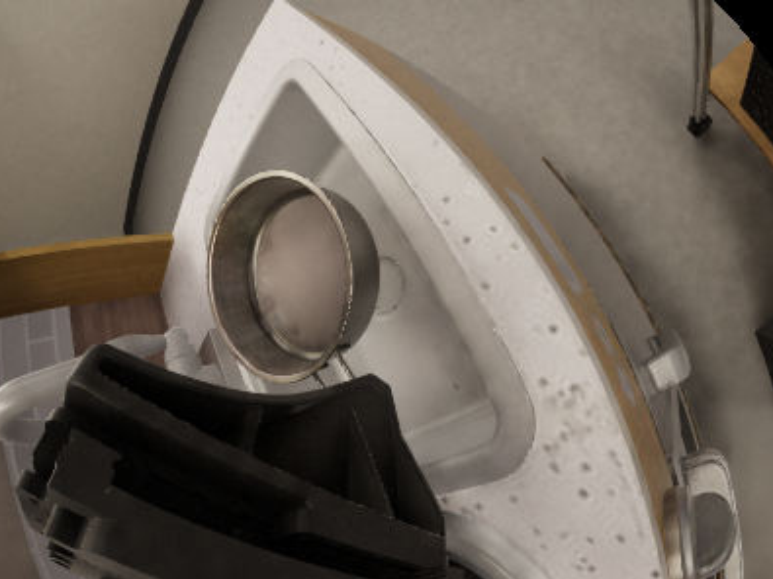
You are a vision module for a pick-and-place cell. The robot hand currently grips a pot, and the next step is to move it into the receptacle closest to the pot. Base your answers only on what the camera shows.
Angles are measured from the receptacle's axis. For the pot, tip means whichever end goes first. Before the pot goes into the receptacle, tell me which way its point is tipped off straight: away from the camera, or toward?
Away

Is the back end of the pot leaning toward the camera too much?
Yes

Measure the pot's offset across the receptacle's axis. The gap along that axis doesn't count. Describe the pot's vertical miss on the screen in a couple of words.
Too far up

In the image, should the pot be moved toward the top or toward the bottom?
Bottom

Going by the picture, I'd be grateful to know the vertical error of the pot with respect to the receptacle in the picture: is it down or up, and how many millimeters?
Up, 7.1 mm

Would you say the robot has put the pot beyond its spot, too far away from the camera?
No
